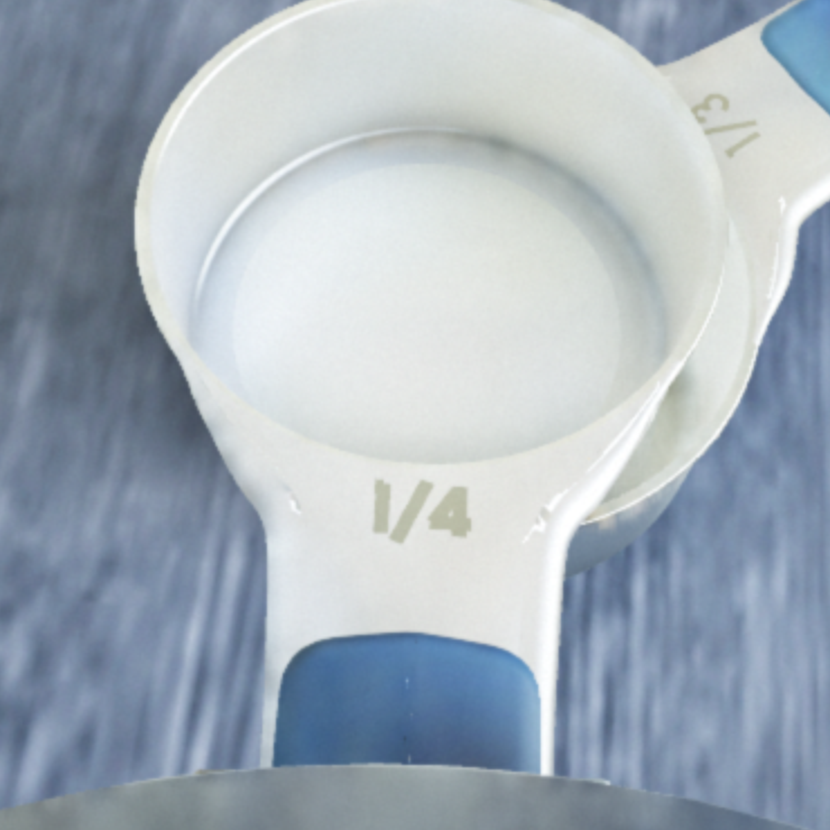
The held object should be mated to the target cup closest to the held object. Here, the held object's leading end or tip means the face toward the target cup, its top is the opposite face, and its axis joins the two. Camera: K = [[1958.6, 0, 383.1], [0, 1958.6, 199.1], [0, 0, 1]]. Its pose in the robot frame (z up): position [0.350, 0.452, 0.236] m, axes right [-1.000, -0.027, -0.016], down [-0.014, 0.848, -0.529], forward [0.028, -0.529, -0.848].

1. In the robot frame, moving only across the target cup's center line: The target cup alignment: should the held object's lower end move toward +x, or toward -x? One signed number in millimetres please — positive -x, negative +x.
+7
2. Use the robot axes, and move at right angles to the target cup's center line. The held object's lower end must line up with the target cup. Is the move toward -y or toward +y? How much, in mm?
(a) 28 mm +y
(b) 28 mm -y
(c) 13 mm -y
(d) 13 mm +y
c
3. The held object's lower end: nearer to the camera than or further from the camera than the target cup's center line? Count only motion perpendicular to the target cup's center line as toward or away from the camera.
nearer
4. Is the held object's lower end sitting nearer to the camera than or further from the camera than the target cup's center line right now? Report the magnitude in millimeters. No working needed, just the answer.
nearer, 13 mm
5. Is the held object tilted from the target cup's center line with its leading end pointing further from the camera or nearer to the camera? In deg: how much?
nearer, 1 degree
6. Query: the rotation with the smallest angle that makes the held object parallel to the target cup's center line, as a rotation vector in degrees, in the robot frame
[-1, 1, 0]
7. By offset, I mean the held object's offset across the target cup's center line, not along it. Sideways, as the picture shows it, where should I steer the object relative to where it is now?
Further right
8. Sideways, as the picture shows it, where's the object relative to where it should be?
Too far left
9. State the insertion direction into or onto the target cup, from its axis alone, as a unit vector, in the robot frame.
[0.00, 0.00, -1.00]
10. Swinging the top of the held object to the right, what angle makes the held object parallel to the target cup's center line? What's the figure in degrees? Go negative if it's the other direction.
-1
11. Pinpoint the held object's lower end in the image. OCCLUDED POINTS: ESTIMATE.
[426, 327]
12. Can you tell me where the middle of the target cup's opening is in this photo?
[488, 281]
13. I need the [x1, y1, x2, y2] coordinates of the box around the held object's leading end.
[184, 129, 668, 553]
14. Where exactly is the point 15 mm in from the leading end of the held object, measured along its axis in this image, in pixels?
[429, 257]
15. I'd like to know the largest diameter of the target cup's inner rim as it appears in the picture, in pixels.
519 px
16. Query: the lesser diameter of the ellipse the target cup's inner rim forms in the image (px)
450 px
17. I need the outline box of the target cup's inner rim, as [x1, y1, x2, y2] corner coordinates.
[231, 71, 750, 522]
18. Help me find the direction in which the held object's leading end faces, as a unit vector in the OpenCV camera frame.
[0.00, 0.55, 0.84]
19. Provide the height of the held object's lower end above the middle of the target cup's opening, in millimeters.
11 mm
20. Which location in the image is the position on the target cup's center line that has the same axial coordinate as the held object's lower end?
[491, 233]
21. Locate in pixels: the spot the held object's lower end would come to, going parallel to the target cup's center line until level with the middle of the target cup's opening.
[426, 373]
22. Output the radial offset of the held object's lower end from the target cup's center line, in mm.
15 mm
